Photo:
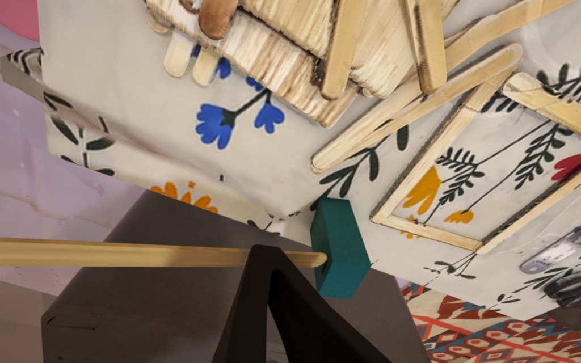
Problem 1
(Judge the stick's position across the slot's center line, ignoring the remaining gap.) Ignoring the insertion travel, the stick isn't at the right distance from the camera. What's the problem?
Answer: It's too close to the camera.
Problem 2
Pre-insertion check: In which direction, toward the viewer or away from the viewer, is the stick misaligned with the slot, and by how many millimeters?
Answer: Toward the viewer, 7 mm
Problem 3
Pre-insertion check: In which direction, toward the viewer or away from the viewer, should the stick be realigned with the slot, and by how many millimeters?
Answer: Away from the viewer, 7 mm
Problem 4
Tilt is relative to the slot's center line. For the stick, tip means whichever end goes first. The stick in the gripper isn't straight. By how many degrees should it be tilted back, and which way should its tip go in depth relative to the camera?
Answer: 25°, tip toward the camera
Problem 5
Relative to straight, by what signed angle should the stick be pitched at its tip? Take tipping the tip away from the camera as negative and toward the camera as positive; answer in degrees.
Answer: +25°
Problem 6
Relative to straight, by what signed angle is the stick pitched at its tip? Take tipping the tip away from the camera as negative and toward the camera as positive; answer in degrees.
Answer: -25°
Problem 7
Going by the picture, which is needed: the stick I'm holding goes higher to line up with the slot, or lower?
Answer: lower
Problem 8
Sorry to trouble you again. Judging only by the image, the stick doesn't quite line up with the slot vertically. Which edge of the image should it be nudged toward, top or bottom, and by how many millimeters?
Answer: Bottom, 4 mm
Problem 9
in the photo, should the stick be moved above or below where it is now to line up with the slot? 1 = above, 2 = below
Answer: 2
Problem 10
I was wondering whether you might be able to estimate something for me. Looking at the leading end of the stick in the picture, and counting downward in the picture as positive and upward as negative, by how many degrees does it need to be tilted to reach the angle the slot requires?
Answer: +3°
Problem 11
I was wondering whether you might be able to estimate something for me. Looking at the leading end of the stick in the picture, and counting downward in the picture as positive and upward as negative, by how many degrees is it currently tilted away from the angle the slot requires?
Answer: -3°
